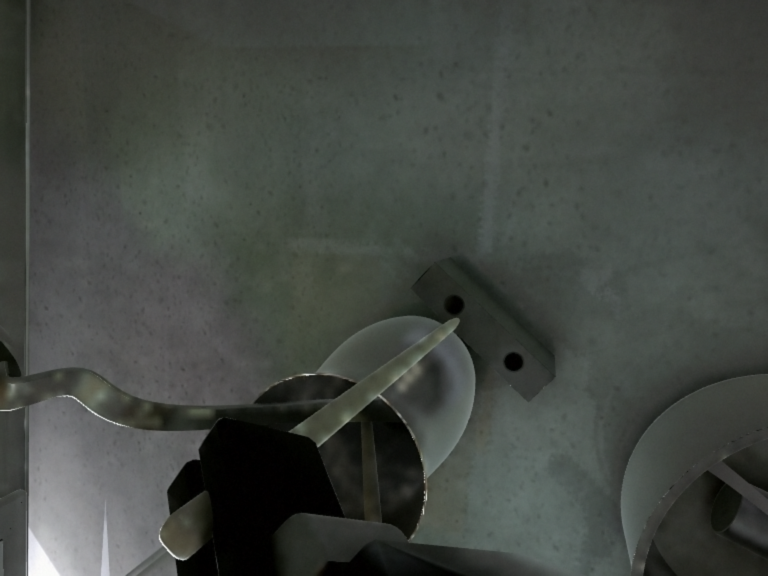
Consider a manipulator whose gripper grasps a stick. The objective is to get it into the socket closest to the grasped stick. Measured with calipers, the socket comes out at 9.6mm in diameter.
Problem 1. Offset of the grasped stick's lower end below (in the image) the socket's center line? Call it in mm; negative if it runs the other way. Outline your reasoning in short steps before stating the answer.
Leading end at [457, 320], socket at [454, 305]
Gap along the axis ≈ 9.5 mm
Pushed straight in, it lands at [460, 317]
Its miss has a component of 12.1 px toward the bottom of the picture
Scale that way ≈ 1.83 px/mm
Offset = 12.1 / 1.83 = 6.6 mm
Answer: 6.6
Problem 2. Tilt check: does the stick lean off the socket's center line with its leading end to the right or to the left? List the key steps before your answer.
Leading end at [457, 320]
50 mm back along its center line: [437, 336]
If it were straight, that would be at [440, 337]
The difference has a component of 3.3 px to the left
At about 2.24 px/mm, that's 3.3 / 2.24 = 1.5 mm
Its rear end leans asin(1.5 / 50) = 2° that way, so its leading end points to the right
Answer: Right
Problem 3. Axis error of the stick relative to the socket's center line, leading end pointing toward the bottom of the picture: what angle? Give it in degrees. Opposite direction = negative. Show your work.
Leading end at [457, 320]
50 mm back along its center line: [437, 336]
If it were straight, that would be at [440, 337]
The difference has a component of 1.4 px toward the top of the picture
At about 2.23 px/mm, that's 1.4 / 2.23 = 0.6 mm
Its rear end leans asin(0.6 / 50) = 1° that way, so its leading end points toward the bottom of the picture
Answer: 1
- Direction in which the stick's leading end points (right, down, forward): [0.30, -0.09, 0.95]
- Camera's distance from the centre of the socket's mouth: 31.3 cm
